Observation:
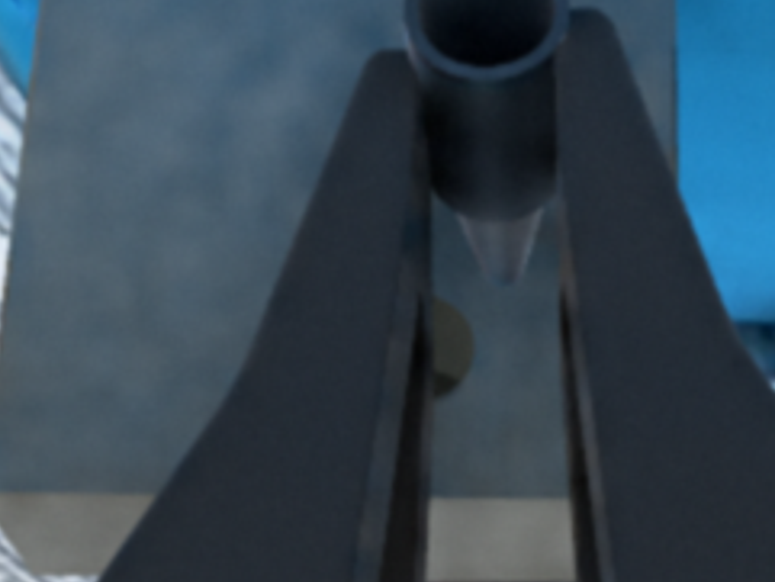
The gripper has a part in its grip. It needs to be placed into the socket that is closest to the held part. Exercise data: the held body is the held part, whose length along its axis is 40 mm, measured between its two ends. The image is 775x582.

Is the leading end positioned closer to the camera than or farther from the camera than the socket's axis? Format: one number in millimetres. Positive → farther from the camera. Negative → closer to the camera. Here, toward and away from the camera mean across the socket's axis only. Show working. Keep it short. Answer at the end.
Leading end at (503, 272), socket at (412, 348)
Gap along the axis ≈ 4.6 mm
Pushed straight in, it lands at (505, 296)
Its miss has a component of 41.8 px farther from the camera
Scale that way ≈ 11.78 px/mm
Offset = 41.8 / 11.78 = 3.5 mm
=> 3.5
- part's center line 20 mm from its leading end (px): (498, 154)
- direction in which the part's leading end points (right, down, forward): [0.01, 0.43, 0.90]
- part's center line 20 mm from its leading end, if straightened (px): (496, 153)
